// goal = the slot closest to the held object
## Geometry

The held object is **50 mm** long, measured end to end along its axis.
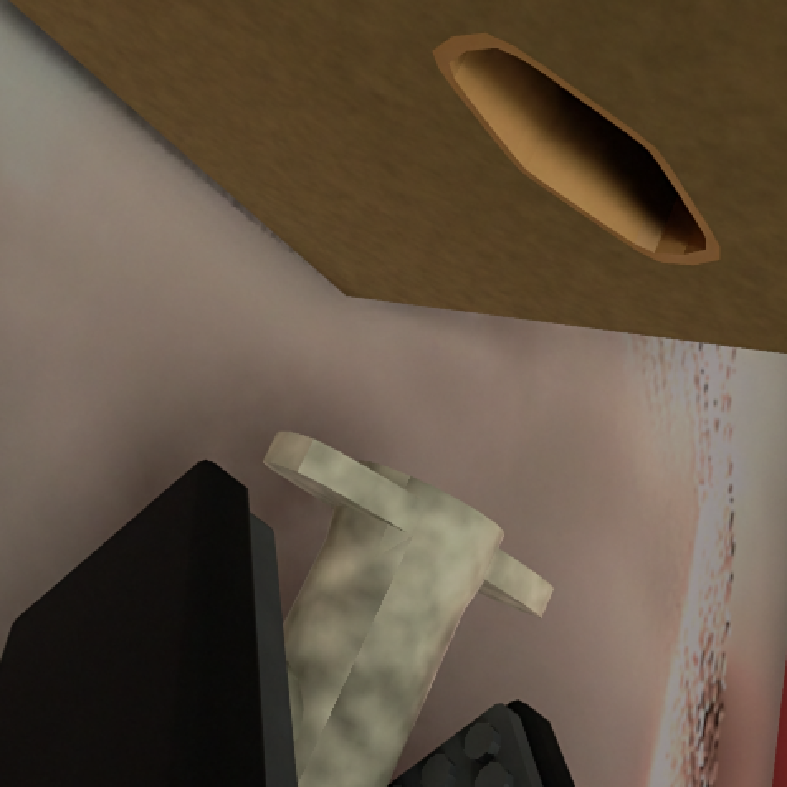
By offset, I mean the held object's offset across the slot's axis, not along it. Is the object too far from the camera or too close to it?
Too far from the camera, by 6.9 mm.
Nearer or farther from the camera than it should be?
farther
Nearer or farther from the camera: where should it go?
nearer
